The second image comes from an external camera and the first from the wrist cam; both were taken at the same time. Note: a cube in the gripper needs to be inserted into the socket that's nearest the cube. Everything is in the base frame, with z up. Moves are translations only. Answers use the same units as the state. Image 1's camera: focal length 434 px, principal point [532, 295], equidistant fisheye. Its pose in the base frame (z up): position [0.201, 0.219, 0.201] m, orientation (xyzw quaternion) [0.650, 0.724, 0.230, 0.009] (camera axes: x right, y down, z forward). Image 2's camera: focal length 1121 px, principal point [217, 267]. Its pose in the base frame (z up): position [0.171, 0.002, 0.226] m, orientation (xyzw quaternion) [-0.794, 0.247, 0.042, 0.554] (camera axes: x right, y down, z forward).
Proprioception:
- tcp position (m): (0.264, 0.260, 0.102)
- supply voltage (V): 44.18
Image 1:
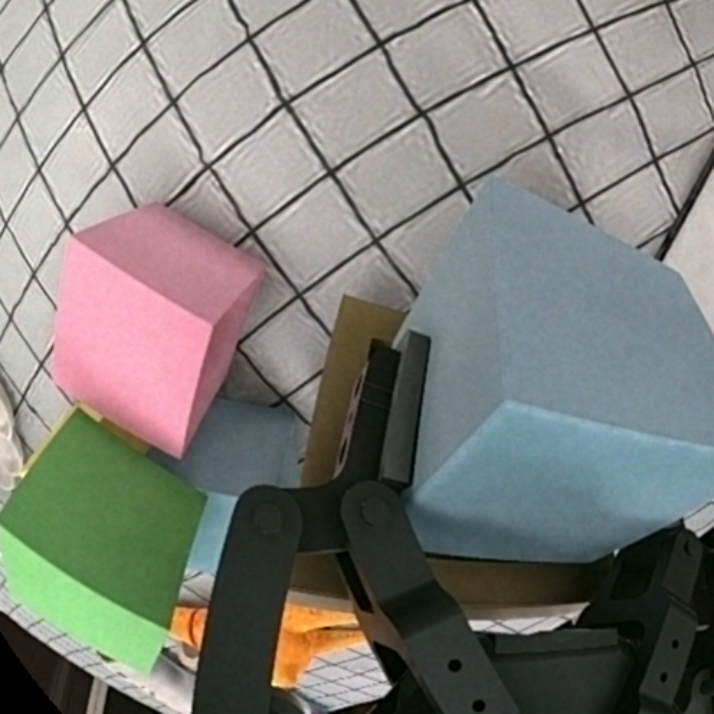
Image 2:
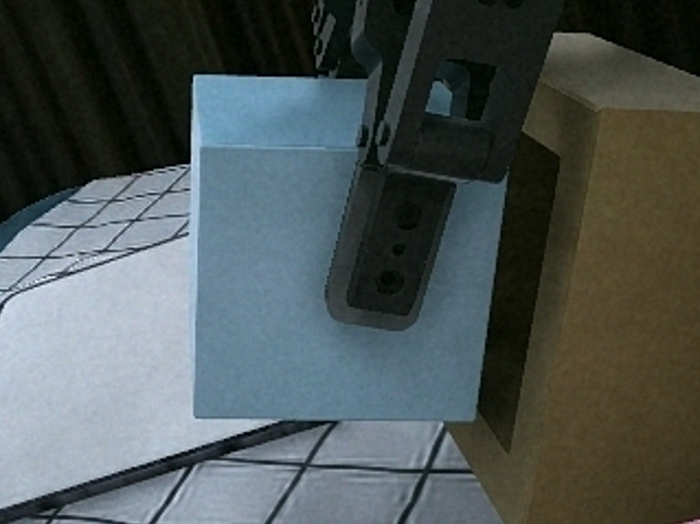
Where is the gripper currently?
(0.264, 0.260, 0.102)
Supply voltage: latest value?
44.18 V
